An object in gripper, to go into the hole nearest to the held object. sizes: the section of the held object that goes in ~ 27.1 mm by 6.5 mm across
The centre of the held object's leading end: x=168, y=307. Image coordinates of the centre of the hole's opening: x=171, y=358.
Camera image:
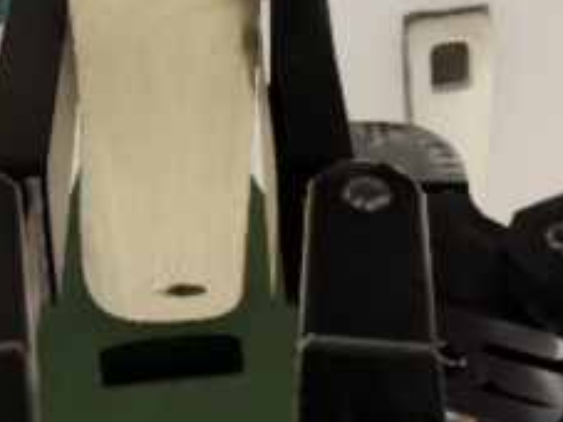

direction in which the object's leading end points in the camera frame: [-0.01, 0.56, 0.83]
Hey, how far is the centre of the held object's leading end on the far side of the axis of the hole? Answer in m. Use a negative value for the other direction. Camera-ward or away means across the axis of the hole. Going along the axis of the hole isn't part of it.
-0.0004
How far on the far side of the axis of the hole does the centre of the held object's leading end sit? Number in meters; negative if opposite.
-0.0004
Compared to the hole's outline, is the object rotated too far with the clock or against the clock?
with
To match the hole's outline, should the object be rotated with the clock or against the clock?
against
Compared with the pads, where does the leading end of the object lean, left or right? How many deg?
right, 0.4 degrees
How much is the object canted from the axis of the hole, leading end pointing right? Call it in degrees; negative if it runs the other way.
0.6
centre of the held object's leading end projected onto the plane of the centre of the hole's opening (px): x=169, y=359
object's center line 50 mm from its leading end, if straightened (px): x=165, y=171
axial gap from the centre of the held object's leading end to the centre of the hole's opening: 0.0243 m
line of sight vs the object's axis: 18.1 degrees
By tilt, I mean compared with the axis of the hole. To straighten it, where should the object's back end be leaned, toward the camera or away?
It should be leaned away from the camera.
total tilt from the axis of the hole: 7.2 degrees
